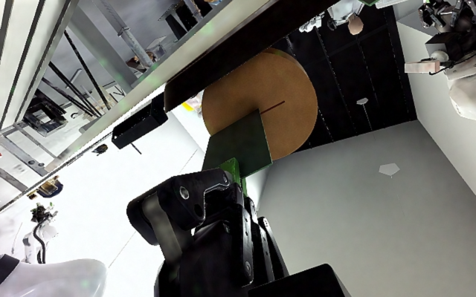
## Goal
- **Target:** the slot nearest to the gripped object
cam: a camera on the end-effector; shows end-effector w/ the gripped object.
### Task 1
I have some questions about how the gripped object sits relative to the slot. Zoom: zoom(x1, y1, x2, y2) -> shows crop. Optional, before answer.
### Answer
zoom(140, 40, 300, 200)
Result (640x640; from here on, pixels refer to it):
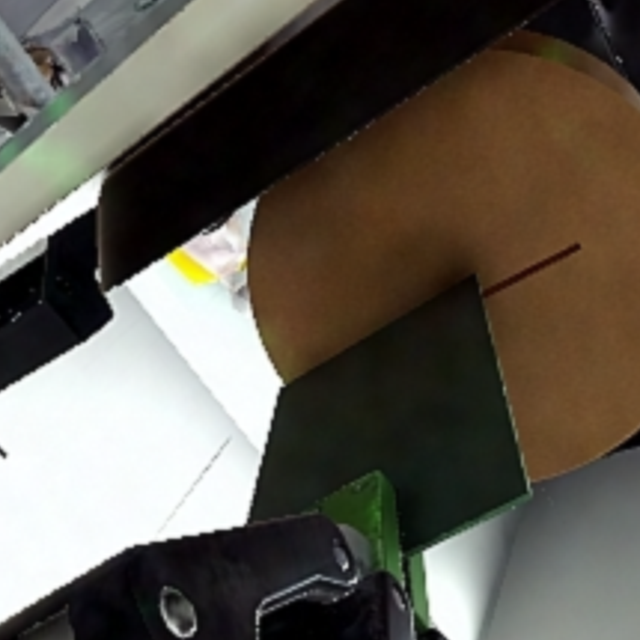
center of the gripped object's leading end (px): (374, 334)
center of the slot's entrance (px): (467, 302)
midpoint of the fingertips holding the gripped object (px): (360, 515)
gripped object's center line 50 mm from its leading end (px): (370, 409)
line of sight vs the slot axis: 24 deg
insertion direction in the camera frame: [0.17, -0.54, 0.83]
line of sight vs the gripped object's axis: 25 deg
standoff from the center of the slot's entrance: 6 mm
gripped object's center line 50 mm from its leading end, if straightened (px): (342, 409)
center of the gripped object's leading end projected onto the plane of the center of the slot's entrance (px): (377, 326)
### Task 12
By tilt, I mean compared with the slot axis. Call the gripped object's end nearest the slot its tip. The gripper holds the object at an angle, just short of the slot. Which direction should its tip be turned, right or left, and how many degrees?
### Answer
Right, 9 degrees
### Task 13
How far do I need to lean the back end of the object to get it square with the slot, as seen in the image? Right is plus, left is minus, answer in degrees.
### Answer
-9°
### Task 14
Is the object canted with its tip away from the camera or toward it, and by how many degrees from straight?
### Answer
Tip away from the camera, 3°
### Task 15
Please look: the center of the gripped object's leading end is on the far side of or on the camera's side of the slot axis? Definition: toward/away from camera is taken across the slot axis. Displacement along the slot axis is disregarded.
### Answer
far side
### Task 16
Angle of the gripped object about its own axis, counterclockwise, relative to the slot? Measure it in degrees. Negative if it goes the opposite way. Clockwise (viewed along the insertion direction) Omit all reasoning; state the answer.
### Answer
0
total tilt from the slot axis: 10 deg
